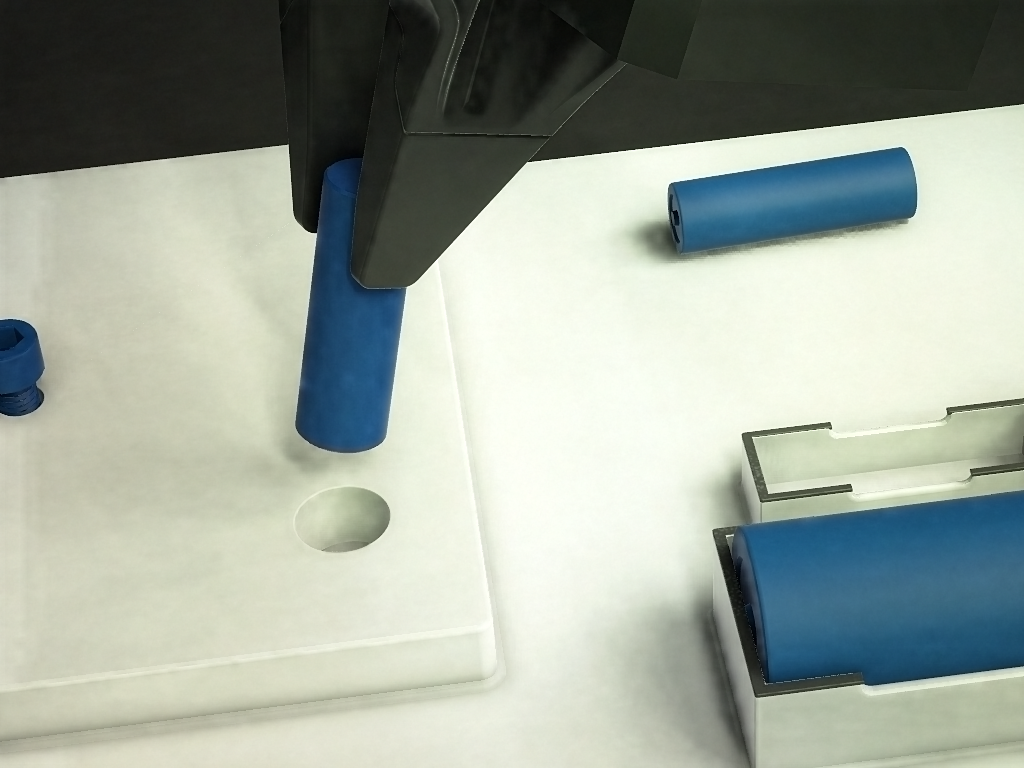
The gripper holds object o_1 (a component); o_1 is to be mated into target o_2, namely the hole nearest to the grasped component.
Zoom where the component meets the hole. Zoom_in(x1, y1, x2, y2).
zoom_in(50, 190, 510, 650)
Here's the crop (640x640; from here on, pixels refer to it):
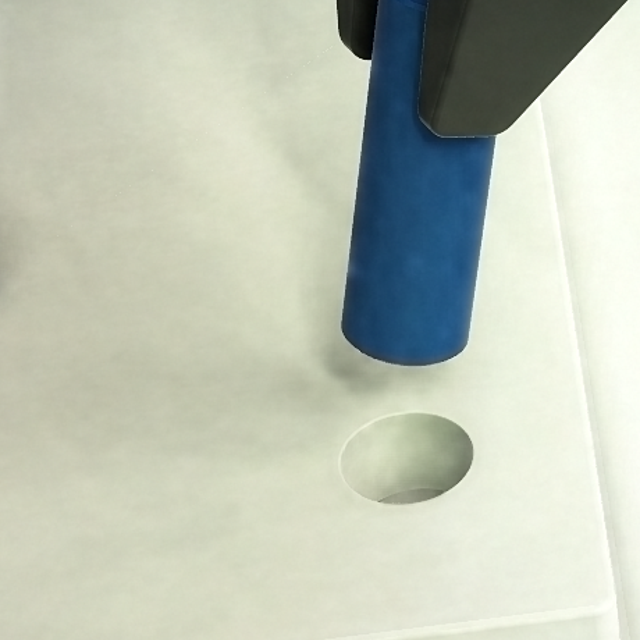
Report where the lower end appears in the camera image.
(404, 334)
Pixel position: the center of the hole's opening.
(406, 456)
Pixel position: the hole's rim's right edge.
(472, 447)
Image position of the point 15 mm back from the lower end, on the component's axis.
(417, 231)
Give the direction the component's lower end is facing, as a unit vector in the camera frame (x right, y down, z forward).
[-0.14, 0.86, 0.49]
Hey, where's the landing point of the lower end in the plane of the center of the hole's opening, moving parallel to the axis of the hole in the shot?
(415, 414)
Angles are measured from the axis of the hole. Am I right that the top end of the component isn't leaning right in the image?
No
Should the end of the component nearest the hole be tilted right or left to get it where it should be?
right
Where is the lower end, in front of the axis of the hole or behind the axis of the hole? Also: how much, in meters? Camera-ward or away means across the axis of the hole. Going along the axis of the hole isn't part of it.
Behind, 0.0077 m
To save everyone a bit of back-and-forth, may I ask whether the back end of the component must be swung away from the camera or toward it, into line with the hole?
Toward
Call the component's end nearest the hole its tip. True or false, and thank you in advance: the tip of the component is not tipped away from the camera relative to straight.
True
